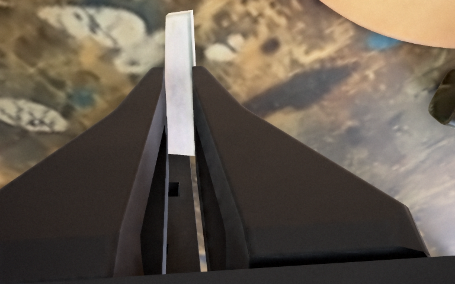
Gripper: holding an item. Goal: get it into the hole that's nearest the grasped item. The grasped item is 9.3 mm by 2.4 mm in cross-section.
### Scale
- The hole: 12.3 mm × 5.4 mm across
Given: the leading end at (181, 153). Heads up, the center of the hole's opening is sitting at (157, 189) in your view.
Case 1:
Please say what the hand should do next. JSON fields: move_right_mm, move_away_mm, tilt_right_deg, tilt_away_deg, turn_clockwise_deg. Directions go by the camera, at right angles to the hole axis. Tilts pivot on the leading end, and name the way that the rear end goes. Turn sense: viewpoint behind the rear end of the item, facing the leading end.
{"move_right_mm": -5.8, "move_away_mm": 0.3, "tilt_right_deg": 5, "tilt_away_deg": -13, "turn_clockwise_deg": -19}
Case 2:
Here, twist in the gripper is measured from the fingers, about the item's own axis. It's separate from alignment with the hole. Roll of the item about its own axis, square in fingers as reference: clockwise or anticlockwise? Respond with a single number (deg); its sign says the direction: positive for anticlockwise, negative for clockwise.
-16
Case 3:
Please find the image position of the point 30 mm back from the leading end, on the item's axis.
(179, 42)
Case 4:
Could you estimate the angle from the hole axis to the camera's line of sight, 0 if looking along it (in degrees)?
42°
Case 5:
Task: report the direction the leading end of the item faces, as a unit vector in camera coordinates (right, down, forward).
[-0.03, 0.87, 0.50]
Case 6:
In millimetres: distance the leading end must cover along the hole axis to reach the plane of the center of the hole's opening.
15 mm
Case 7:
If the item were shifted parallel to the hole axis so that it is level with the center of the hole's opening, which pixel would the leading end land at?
(178, 191)
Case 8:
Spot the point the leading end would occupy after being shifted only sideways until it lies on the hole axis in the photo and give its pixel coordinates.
(159, 150)
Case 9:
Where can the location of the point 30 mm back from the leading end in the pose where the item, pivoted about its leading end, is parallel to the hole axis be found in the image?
(189, 56)
